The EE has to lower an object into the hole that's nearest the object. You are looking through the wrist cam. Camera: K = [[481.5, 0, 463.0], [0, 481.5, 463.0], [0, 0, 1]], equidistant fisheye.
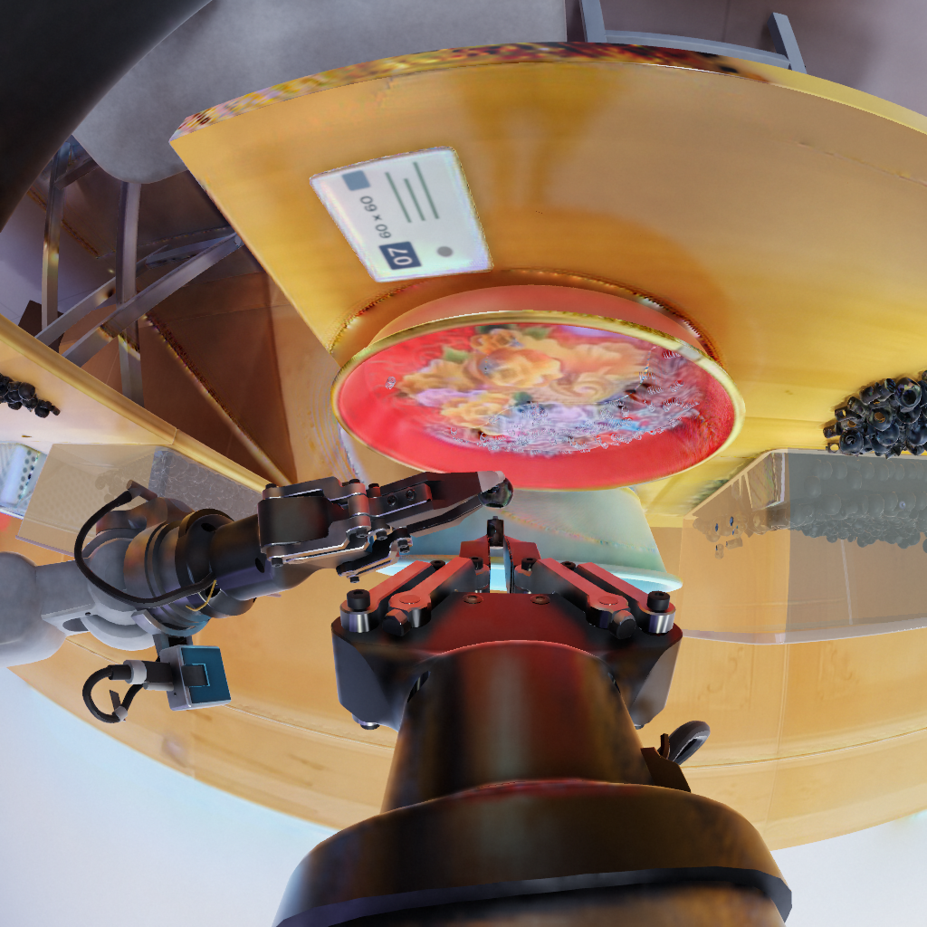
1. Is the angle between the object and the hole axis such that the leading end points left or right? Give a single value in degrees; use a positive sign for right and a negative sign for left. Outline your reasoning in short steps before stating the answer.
Leading end at (495, 516)
10 mm back along its center line: (495, 536)
If it were straight, that would be at (493, 536)
The difference has a component of 1.4 px right
At about 2.08 px/mm, that's 1.4 / 2.08 = 0.7 mm
Its back end leans asin(0.7 / 10) = 4° that way, so its leading end points left
So: -4
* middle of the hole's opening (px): (494, 505)
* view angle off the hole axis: 77 degrees
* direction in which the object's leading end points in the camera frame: [0.02, -0.95, 0.31]
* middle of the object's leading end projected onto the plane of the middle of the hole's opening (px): (496, 503)
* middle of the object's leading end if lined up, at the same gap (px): (493, 517)
